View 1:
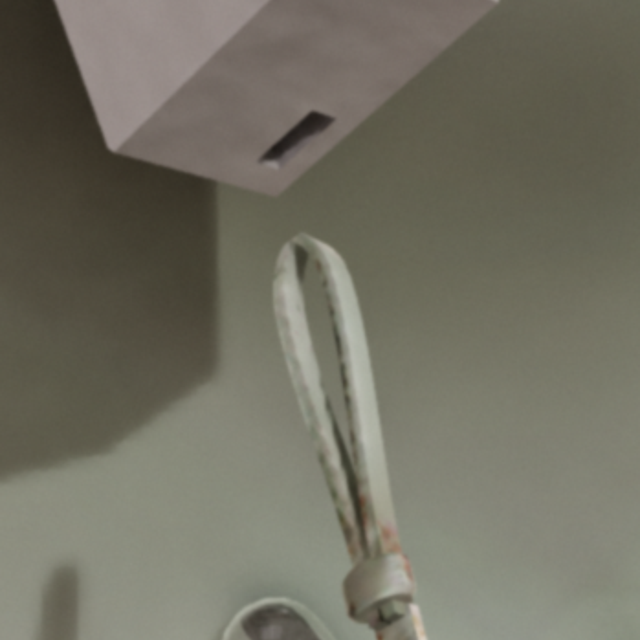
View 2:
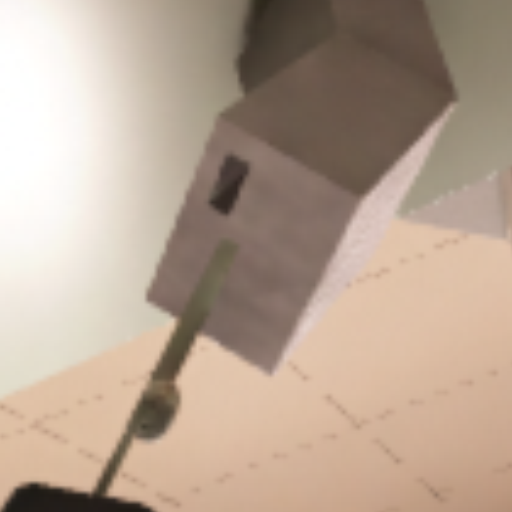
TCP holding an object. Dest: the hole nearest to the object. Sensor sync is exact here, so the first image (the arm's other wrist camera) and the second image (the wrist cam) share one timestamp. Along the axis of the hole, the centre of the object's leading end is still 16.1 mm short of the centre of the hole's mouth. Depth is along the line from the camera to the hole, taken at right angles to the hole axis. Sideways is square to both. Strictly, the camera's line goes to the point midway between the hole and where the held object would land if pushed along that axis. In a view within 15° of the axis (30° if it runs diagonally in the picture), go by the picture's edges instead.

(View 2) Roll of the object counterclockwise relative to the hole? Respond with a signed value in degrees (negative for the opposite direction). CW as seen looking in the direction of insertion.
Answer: -1

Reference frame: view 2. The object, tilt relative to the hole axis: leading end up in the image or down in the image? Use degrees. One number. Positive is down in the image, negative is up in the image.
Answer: -10

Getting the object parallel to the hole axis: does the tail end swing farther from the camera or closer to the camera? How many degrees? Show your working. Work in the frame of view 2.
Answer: Leading end at x=227, y=250
50 mm back along its center line: x=125, y=455
If it were straight, that would be at x=46, y=416
The difference has a component of 27.2 px closer to the camera
At about 6.59 px/mm, that's 27.2 / 6.59 = 4.1 mm
Its tail end leans asin(4.1 / 50) = 5° that way, so its leading end points farther from the camera
Final answer: farther, 5°

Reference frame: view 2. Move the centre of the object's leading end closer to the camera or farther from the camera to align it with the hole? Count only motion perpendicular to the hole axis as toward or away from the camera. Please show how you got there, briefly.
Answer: View 2: leading end at x=227, y=250, hole at x=228, y=184
View 1: leading end at x=300, y=245, hole at x=295, y=140
Let g be the gap along the axis, d the offset away from view 2's camera, and s the offset downward in view 2
s ≈ 7.2 mm
In view 2 it looks 5.9 mm out along the axis: 0.51 g + 0.86 d - 0.03 s = 5.9
In view 1 it looks 10.1 mm out along the axis: 0.85 g - 0.1 d - 0.53 s = 10.1
Solving: g = 16.1 mm, d = -2.4 mm
Final answer: farther
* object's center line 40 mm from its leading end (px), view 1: x=383, y=583
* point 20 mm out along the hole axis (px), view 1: x=357, y=288
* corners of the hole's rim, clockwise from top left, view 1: x=255, y=162, x=312, y=110, x=336, y=118, x=279, y=169
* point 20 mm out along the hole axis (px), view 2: x=172, y=230
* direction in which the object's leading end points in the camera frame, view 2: [0.22, -0.57, 0.79]
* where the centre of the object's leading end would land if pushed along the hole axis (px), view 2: x=269, y=211
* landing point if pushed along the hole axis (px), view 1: x=250, y=122

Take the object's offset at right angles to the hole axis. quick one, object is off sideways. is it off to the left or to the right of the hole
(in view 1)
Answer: to the left

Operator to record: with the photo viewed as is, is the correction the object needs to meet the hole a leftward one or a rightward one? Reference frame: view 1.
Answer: Rightward
